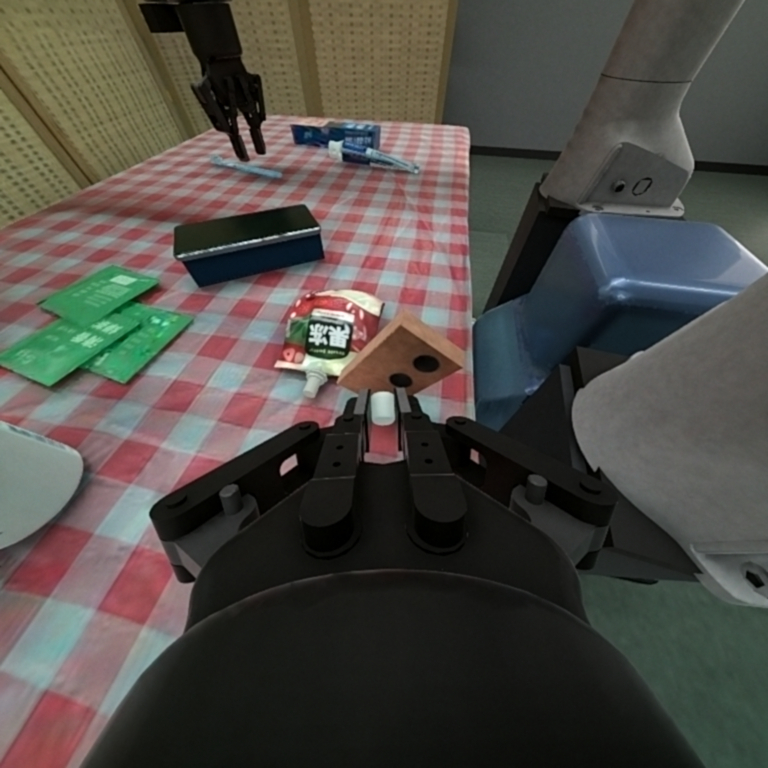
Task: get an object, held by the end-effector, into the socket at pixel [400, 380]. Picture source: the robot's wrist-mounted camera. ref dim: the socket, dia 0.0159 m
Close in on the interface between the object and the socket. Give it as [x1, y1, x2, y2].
[320, 330, 440, 450]
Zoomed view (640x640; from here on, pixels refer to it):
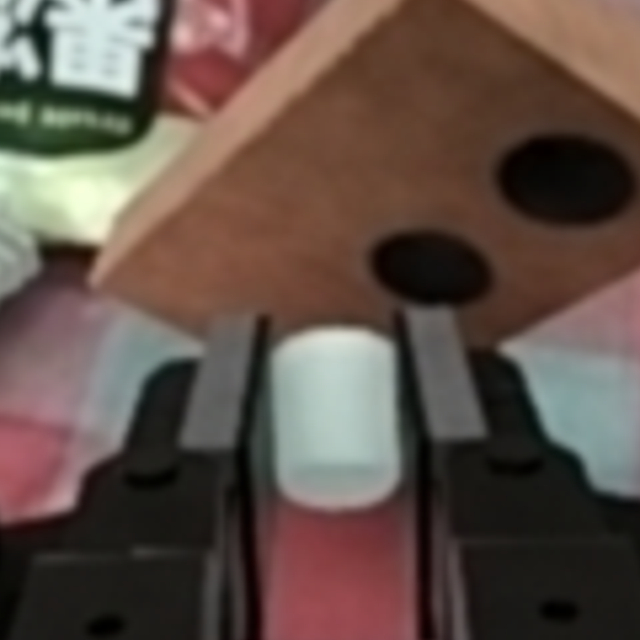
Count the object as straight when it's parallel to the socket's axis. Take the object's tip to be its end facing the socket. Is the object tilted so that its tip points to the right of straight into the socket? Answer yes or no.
no
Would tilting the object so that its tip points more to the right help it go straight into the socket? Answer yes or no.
yes
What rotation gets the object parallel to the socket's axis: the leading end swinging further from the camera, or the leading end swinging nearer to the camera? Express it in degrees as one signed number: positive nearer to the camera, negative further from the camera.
-2
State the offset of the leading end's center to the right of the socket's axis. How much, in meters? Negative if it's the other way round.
-0.009
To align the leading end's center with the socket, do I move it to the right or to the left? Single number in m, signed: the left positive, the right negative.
-0.009
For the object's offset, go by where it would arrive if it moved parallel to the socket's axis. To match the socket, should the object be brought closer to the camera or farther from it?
Farther
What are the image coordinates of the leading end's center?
(335, 359)
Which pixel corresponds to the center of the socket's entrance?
(430, 270)
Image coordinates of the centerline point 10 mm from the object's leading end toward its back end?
(337, 437)
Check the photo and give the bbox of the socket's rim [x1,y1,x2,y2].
[371, 232, 491, 305]
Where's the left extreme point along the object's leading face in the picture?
(271, 358)
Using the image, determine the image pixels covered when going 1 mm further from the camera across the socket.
4.4
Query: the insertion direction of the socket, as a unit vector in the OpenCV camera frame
[0.20, -0.81, 0.56]
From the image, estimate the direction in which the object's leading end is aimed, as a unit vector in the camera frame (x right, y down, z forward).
[-0.02, -0.86, 0.52]
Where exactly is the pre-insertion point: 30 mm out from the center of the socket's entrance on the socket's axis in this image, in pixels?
(389, 471)
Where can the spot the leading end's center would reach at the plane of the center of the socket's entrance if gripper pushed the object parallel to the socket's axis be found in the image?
(371, 213)
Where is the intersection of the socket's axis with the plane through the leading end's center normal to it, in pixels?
(401, 414)
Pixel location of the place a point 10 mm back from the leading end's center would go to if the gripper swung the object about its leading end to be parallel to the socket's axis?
(317, 433)
